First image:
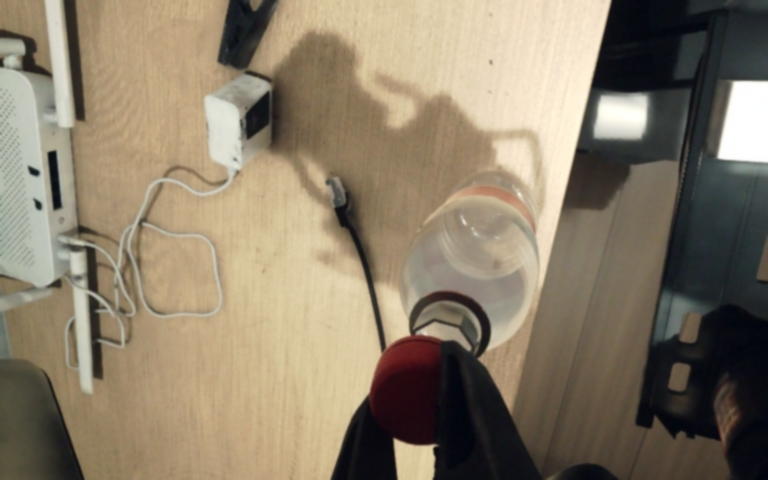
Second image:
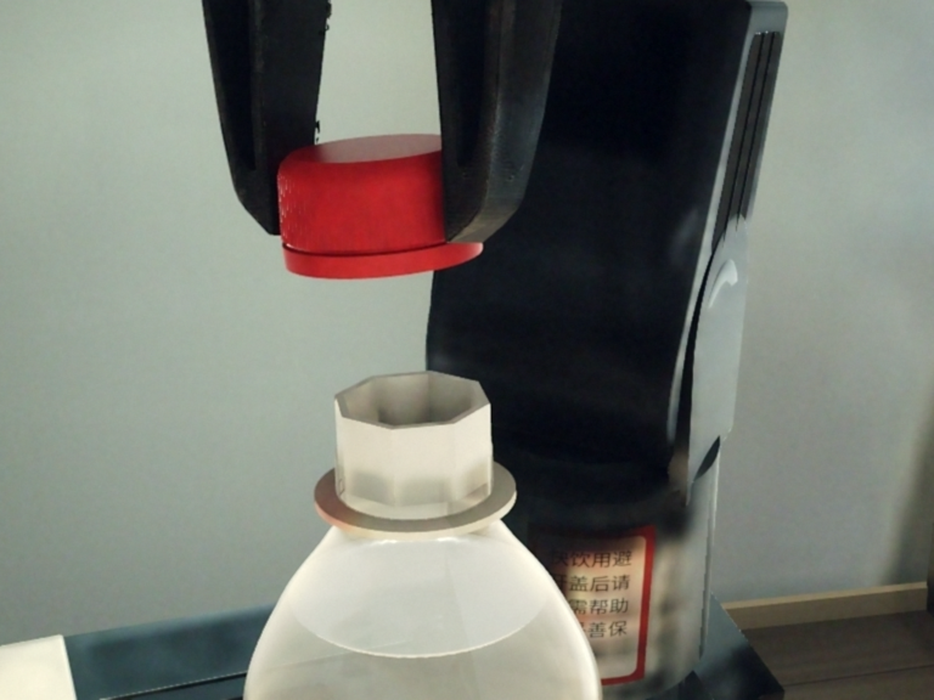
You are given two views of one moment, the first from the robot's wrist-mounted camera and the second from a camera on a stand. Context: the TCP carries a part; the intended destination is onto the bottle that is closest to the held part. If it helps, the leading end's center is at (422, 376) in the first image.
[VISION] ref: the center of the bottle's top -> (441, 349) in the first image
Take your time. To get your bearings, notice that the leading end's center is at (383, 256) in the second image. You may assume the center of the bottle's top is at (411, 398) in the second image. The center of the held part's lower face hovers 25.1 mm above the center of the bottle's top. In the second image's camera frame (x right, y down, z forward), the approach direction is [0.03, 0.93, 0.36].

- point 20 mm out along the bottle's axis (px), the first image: (429, 379)
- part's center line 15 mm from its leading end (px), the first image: (417, 404)
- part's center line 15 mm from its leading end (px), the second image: (374, 160)
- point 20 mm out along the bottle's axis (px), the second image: (406, 281)
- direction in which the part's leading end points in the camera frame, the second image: [0.08, 0.96, 0.26]
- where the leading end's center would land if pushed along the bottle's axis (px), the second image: (390, 405)
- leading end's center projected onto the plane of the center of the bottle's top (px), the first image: (438, 339)
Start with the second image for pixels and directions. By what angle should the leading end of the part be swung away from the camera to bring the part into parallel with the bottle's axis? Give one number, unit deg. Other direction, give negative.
6
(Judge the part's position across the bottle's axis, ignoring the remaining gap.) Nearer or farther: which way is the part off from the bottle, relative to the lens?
Nearer
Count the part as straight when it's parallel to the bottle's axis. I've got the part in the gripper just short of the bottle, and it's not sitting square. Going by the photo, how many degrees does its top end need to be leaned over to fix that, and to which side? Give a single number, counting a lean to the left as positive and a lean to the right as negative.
-3°
